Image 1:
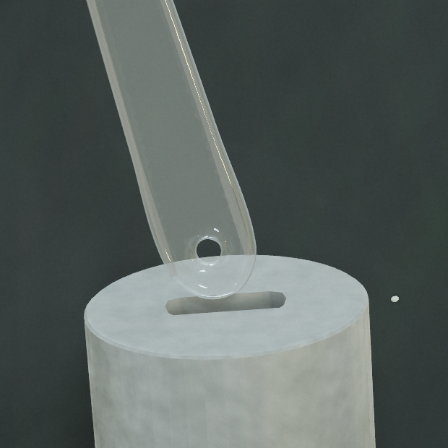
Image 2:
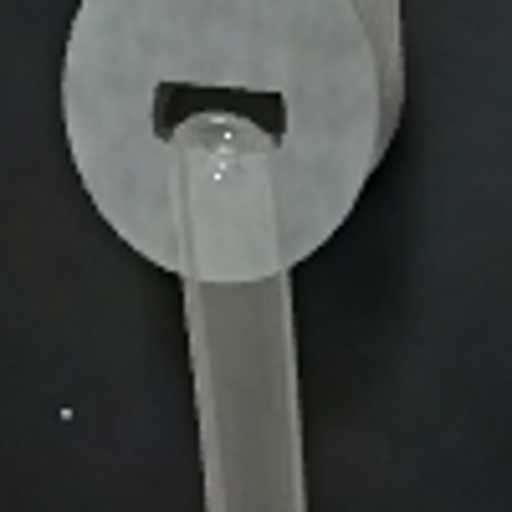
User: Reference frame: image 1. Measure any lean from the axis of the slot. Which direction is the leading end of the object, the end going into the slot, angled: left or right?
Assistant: right

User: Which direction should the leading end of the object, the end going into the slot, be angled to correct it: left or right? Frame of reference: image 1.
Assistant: left

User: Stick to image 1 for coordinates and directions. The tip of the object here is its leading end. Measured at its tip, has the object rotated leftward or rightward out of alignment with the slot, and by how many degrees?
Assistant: Rightward, 14°

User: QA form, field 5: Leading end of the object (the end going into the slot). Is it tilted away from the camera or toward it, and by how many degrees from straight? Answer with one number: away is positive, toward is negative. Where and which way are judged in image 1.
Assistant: -5°
